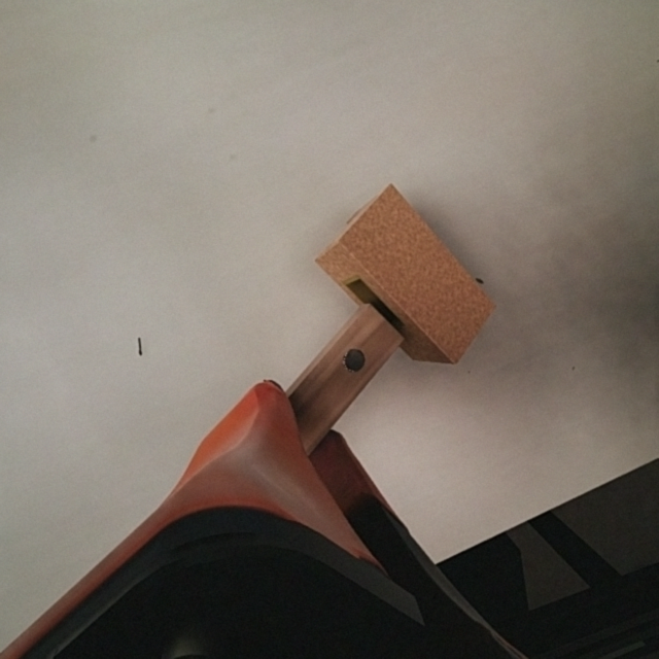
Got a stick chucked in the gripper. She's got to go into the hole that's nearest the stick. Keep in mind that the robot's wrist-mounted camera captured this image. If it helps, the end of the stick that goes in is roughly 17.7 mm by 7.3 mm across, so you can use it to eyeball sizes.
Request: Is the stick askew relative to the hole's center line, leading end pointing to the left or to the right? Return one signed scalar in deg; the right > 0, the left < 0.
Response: 1.7
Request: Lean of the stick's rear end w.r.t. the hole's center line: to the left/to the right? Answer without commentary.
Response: left
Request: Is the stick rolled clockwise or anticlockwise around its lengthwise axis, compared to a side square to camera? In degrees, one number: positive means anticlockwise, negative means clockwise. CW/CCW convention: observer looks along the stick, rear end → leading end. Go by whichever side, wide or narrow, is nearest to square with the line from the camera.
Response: -19.9
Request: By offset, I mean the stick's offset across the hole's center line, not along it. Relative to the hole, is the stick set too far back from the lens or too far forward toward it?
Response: Too far back from the lens, 2.0 mm.
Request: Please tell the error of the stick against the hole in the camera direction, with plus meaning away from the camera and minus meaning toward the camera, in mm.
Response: +2.0 mm
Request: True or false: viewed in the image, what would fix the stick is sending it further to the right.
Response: False
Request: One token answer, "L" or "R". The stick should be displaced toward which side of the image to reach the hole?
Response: L
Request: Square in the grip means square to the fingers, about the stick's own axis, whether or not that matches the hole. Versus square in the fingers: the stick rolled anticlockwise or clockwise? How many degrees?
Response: 6.0 degrees anticlockwise
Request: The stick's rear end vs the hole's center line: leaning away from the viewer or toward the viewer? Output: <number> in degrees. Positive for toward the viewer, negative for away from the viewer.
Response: -4.7
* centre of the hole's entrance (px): (374, 304)
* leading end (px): (383, 320)
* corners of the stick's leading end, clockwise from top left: (362, 303), (370, 302), (405, 338), (395, 337)
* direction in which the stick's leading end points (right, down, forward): [0.65, -0.74, 0.17]
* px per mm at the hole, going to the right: 2.9
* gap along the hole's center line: 1.9 mm
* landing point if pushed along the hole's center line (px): (386, 316)
